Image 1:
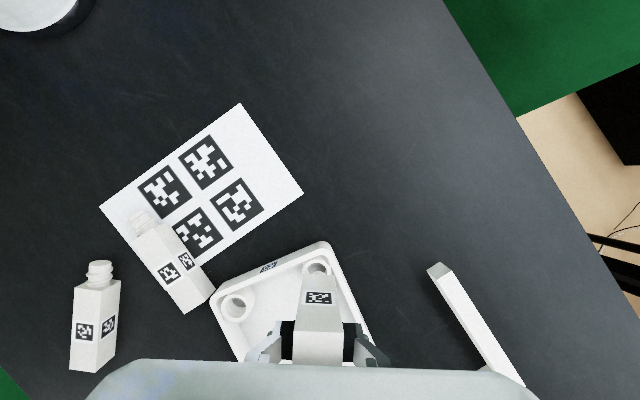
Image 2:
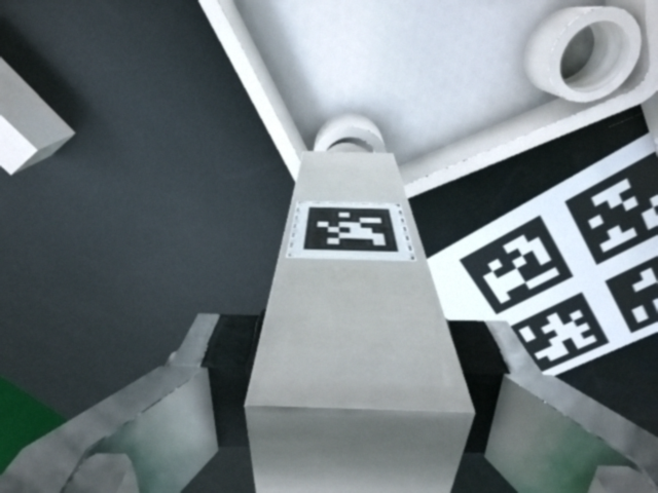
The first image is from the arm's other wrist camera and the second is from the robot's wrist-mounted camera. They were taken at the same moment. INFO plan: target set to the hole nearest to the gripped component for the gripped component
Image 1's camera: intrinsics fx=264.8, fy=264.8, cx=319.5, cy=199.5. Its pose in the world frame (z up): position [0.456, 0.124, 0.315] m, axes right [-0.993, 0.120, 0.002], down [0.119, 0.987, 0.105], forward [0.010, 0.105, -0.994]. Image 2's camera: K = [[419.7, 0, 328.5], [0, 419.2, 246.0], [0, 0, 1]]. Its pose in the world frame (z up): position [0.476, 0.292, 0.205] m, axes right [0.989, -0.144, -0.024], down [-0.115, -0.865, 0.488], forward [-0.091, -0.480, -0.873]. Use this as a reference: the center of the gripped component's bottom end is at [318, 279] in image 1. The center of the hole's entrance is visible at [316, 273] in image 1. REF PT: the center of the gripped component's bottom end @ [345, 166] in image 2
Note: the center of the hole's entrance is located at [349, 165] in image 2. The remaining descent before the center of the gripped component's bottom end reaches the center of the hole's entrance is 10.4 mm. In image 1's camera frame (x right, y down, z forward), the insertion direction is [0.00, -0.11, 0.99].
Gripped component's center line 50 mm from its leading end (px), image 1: [318, 300]
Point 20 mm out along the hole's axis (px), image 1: [316, 280]
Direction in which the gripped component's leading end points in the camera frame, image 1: [0.00, -0.06, 1.00]
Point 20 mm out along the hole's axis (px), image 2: [351, 182]
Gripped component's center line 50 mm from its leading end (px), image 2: [347, 226]
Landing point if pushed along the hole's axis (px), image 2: [345, 158]
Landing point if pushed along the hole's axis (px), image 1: [318, 276]
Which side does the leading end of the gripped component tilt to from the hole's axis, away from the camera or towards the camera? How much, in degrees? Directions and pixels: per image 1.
Away, 3°
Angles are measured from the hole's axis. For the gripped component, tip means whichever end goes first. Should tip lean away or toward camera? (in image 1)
toward
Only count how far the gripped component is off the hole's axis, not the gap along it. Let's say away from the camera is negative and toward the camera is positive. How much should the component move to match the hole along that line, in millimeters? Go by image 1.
+3.2 mm
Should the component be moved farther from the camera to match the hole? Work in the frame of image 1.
No
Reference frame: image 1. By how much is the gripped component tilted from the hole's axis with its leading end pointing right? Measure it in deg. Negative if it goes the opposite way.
0
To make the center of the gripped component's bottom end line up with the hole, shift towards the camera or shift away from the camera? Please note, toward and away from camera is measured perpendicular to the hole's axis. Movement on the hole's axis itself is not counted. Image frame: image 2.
Away
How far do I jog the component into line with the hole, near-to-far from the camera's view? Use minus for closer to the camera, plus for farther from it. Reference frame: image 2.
+3.3 mm
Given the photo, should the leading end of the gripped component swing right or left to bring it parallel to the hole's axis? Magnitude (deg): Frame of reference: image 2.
0°
